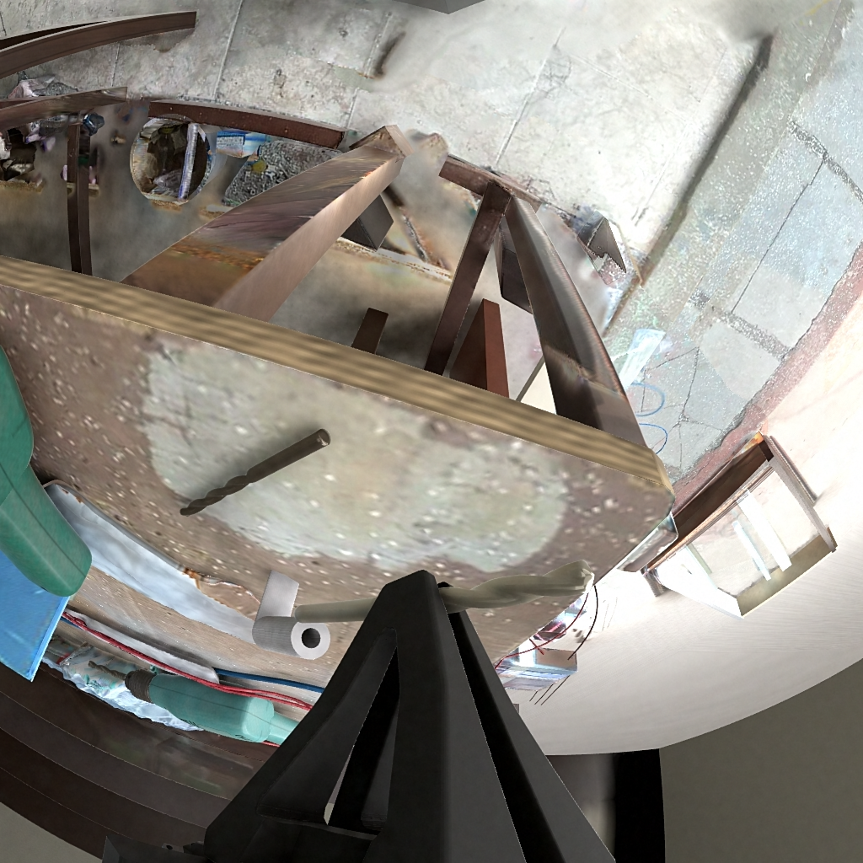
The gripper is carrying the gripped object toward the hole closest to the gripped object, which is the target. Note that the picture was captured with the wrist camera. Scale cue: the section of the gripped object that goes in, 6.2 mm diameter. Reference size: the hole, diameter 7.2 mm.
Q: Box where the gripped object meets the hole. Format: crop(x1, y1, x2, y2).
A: crop(250, 550, 370, 670)
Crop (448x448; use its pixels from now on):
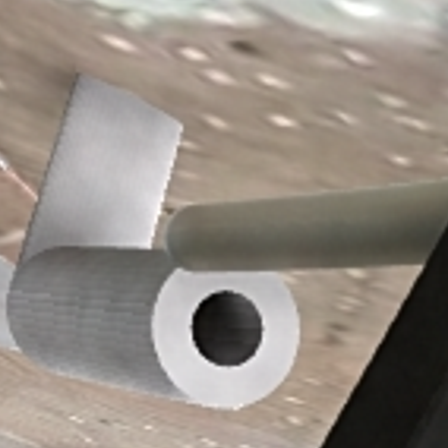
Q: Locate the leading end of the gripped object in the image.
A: (193, 238)
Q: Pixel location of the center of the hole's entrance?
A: (227, 328)
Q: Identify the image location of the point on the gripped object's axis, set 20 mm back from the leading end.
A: (317, 231)
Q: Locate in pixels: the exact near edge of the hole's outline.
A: (190, 327)
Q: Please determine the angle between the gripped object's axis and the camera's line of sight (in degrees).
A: 29 deg
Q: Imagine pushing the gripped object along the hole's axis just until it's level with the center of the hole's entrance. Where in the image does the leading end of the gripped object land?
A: (173, 238)
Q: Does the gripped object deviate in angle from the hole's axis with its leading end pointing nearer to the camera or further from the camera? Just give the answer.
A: Nearer
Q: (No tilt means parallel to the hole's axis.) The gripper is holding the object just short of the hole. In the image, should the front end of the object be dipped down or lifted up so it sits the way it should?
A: up
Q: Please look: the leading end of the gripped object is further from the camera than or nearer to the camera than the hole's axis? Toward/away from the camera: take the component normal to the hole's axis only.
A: Nearer
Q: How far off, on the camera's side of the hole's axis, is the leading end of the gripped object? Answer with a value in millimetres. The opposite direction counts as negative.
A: 5
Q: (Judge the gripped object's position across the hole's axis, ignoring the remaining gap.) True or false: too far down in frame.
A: False
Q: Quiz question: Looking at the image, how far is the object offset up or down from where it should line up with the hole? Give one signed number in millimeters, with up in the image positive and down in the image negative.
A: +8 mm
